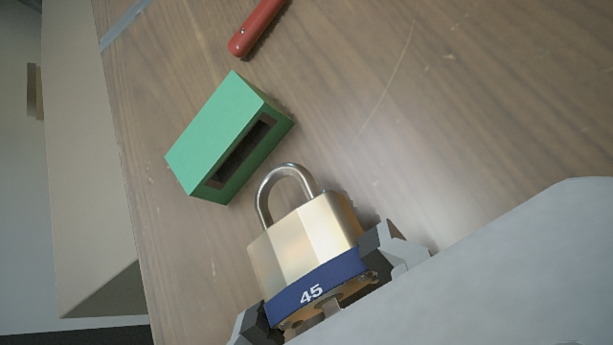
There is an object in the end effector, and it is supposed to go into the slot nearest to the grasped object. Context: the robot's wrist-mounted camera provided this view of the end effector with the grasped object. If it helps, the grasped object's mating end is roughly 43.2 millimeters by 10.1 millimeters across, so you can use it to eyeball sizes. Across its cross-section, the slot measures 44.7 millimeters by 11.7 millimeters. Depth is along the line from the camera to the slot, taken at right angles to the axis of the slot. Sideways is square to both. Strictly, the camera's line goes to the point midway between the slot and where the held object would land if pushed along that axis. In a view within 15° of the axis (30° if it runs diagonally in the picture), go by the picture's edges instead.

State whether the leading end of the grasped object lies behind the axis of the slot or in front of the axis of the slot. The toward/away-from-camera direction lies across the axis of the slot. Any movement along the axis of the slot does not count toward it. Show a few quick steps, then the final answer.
Leading end at [272, 169], slot at [240, 152]
Gap along the axis ≈ 29.8 mm
Pushed straight in, it lands at [244, 136]
Its miss has a component of 10.3 px toward the viewer
Scale that way ≈ 1.2 px/mm
Offset = 10.3 / 1.2 = 8.6 mm
So: In front
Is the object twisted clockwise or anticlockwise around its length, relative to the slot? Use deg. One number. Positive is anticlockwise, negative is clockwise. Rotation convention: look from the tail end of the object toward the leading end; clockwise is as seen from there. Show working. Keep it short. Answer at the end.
Across its leading end, its midline runs from [261, 177] to [282, 161]
Matched to the slot, that would run from [261, 177] to [282, 161]
So it's rolled about 0°
So: 0
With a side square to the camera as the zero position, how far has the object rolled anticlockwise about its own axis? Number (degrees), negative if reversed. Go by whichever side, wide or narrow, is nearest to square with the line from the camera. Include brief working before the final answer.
Across its leading end, its midline runs from [261, 177] to [282, 161]
Square to the camera, that would run from [259, 174] to [285, 163]
So it's rolled about 26° anticlockwise
So: +26
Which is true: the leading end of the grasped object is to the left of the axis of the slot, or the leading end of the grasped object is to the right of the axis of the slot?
Right
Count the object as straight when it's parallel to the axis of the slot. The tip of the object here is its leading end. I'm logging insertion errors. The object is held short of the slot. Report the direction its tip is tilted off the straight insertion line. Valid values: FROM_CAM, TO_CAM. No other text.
TO_CAM
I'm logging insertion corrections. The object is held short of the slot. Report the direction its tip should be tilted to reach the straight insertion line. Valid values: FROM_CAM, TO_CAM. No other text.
FROM_CAM
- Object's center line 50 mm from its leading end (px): [309, 255]
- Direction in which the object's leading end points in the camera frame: [-0.38, -0.78, 0.50]
